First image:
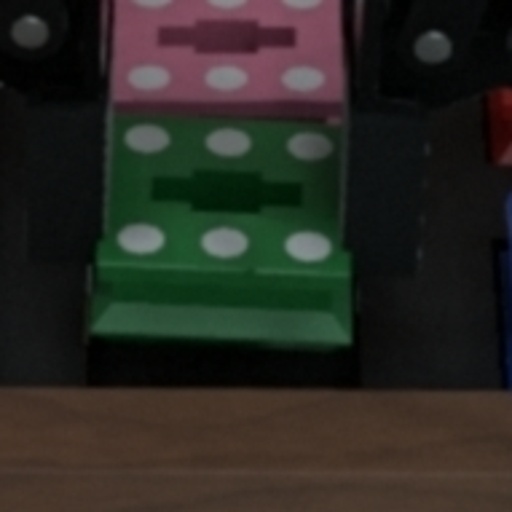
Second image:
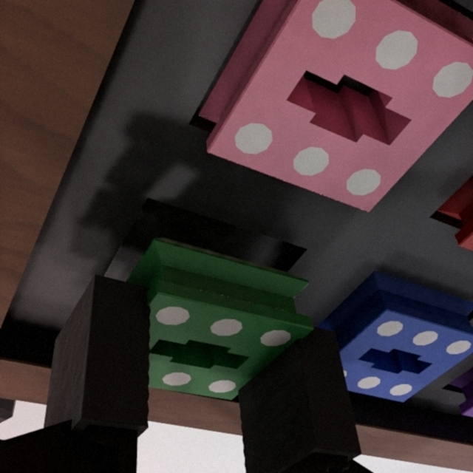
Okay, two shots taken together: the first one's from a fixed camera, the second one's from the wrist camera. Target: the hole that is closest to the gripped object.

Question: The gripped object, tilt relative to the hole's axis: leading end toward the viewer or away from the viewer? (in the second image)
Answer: toward
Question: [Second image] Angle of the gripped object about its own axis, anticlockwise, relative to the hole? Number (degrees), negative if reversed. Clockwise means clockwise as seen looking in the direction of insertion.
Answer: -0.8
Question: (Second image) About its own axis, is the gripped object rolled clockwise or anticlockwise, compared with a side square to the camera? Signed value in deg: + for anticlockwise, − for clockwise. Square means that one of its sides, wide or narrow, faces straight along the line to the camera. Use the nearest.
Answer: -28.3
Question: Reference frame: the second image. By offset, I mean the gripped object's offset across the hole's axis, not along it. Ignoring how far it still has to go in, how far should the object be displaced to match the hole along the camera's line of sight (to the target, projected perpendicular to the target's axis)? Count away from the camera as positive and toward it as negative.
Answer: +1 mm
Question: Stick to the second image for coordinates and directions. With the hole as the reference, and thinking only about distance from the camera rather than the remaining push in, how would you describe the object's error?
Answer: Closer to the camera than the target
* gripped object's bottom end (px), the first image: (222, 277)
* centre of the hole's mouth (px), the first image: (223, 315)
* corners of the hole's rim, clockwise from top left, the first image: (89, 235), (358, 237), (363, 399), (80, 397)
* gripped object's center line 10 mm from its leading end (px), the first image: (226, 199)
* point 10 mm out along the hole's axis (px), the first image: (223, 235)
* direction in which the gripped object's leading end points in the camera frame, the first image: [-0.04, 0.77, 0.63]
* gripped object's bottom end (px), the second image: (196, 294)
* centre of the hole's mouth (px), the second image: (193, 278)
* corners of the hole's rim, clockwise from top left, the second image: (147, 196), (308, 248), (228, 339), (86, 306)
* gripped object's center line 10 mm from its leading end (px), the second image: (199, 349)
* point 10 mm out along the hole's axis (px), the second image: (196, 327)
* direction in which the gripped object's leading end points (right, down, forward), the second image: [-0.09, -0.76, 0.64]
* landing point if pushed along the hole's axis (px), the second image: (195, 275)
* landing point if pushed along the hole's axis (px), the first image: (222, 310)
